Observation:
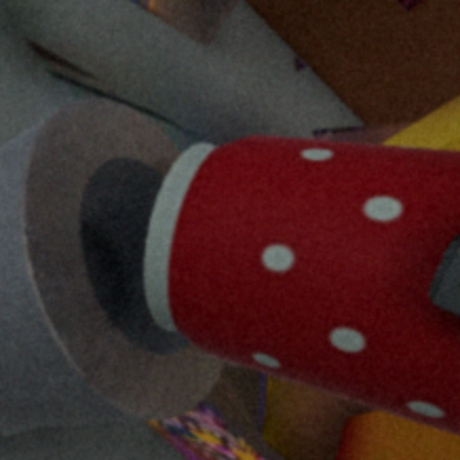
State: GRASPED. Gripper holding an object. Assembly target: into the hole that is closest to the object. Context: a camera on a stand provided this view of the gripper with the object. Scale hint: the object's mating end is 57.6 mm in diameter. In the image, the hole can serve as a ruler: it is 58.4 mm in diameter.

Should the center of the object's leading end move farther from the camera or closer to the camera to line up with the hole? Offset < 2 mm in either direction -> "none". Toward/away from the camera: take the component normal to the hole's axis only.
none

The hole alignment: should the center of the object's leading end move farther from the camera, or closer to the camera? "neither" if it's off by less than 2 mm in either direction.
neither

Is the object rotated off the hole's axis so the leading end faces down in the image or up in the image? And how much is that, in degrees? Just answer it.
26 degrees up

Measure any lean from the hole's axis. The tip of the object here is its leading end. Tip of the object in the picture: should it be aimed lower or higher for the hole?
lower

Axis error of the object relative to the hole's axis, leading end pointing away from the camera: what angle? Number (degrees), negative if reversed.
-2

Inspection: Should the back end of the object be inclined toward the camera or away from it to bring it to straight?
The back end should be inclined 2° toward the camera.

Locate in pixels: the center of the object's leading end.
(192, 240)

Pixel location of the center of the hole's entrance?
(152, 255)

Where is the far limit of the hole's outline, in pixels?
(199, 239)

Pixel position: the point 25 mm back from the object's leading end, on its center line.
(281, 258)

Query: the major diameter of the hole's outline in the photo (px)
203

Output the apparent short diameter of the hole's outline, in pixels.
117

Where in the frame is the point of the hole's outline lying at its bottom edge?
(182, 349)

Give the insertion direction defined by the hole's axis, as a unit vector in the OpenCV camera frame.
[-0.77, 0.19, 0.61]

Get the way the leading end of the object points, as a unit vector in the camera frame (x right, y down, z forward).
[-0.84, -0.24, 0.48]

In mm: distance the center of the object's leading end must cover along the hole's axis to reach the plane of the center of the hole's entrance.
14 mm

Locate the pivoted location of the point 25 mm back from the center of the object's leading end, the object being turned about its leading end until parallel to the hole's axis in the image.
(277, 213)

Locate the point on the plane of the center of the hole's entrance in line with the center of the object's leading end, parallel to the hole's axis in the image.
(154, 253)

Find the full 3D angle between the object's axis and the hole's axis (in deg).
27
